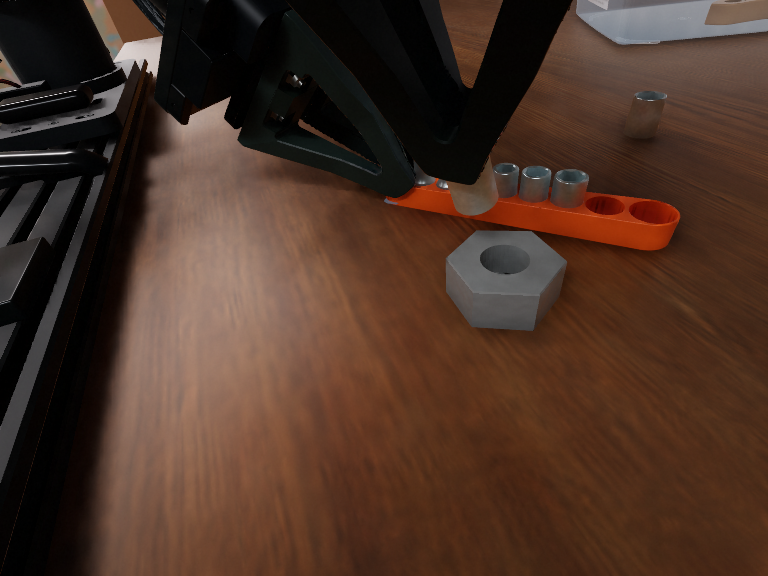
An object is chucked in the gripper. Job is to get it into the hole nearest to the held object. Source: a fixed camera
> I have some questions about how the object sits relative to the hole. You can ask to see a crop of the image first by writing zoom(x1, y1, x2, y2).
zoom(380, 130, 550, 300)
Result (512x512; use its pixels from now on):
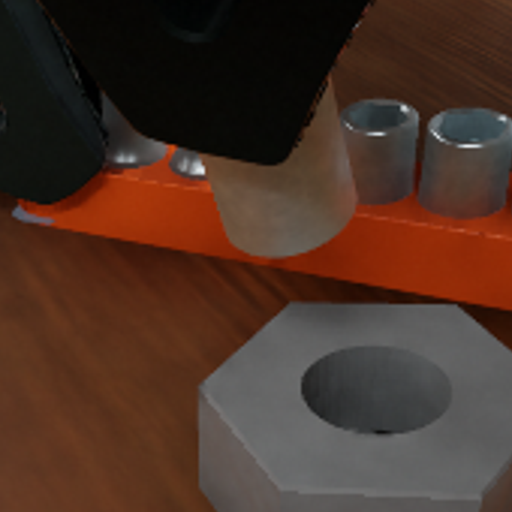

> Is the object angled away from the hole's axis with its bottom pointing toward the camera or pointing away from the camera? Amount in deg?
Away, 11°

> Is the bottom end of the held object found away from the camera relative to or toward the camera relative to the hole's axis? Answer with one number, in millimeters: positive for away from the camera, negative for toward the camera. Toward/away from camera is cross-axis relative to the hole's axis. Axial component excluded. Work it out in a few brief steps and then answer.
Bottom at [290, 214], hole at [375, 388]
Gap along the axis ≈ 19.1 mm
Pushed straight in, it lands at [284, 361]
Its miss has a component of 22.8 px away from the camera
Scale that way ≈ 5.37 px/mm
Offset = 22.8 / 5.37 = 4.2 mm
So: 4.2

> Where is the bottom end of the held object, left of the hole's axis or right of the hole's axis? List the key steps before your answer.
Bottom at [290, 214], hole at [375, 388]
Gap along the axis ≈ 19.1 mm
Pushed straight in, it lands at [284, 361]
Its miss has a component of 93.2 px left
Scale that way ≈ 9.11 px/mm
Offset = 93.2 / 9.11 = 10.2 mm
So: Left

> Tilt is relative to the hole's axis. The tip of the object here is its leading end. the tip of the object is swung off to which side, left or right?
right

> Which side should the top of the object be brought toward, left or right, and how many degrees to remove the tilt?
Right, 12°

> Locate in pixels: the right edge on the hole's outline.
[453, 392]

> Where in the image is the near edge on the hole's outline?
[374, 435]

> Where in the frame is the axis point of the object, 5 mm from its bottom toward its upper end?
[280, 178]

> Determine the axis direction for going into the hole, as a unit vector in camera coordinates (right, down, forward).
[0.11, 0.74, 0.66]

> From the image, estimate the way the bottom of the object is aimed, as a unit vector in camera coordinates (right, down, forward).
[0.36, 0.60, 0.71]

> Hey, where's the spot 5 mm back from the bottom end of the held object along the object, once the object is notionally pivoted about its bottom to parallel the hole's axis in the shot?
[292, 171]
